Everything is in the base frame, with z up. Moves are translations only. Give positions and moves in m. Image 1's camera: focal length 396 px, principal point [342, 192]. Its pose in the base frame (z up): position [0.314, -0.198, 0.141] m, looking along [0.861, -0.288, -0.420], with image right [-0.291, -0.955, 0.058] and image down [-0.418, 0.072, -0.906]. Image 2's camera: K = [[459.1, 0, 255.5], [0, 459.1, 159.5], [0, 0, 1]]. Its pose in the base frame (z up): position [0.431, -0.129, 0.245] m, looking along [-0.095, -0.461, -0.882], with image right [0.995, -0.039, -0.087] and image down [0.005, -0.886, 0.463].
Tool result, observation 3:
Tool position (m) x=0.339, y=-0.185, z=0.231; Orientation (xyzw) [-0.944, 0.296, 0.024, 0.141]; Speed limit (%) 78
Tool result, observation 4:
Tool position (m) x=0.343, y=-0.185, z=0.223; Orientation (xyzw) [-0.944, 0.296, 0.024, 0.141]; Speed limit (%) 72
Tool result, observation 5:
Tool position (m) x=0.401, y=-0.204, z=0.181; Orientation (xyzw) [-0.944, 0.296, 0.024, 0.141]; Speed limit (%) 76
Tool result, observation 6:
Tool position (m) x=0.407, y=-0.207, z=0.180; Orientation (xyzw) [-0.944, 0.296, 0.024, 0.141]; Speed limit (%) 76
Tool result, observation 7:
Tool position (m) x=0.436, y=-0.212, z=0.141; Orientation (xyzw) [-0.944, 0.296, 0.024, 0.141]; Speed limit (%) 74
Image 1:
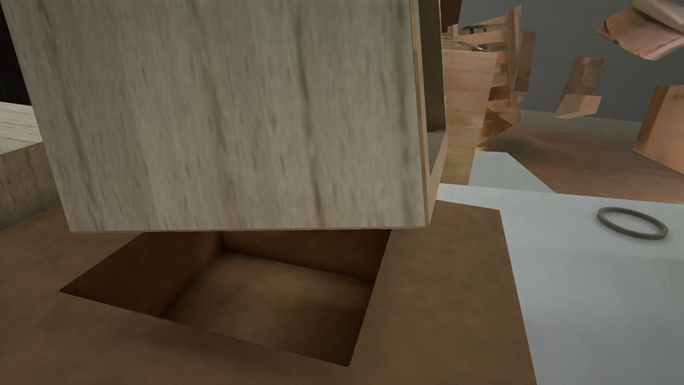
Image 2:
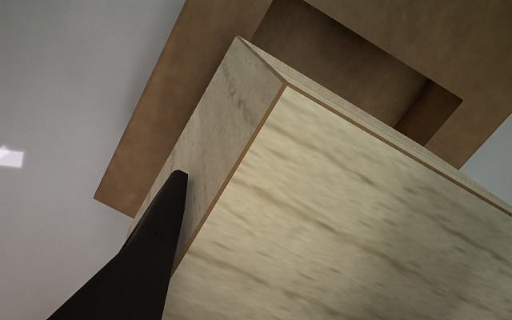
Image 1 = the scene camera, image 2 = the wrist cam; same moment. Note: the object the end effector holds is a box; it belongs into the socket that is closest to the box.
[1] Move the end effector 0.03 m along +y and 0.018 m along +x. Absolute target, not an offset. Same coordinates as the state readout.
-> x=0.454, y=-0.182, z=0.141

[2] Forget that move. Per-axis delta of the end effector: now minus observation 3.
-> x=0.097, y=-0.027, z=-0.090
